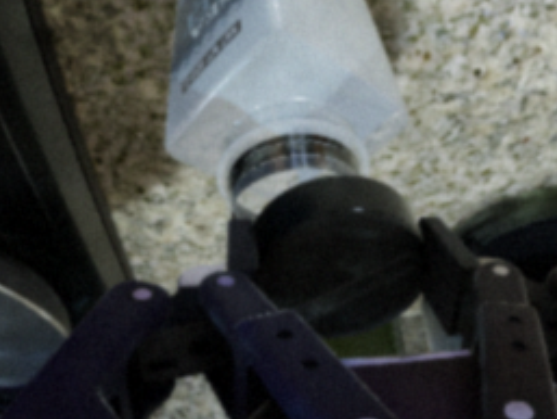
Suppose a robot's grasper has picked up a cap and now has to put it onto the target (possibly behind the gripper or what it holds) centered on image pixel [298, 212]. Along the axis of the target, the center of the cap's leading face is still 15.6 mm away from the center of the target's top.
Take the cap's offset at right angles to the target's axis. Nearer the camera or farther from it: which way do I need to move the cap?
Farther from it.
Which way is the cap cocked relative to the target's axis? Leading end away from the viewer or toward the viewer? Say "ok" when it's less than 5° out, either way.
Away
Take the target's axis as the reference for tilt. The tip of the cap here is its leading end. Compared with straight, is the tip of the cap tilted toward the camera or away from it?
The tip is tilted 13° away from the camera.
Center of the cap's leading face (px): [333, 241]
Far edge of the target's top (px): [305, 248]
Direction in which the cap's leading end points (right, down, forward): [-0.01, -0.58, 0.82]
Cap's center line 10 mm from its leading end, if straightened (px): [337, 268]
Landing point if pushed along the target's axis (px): [327, 203]
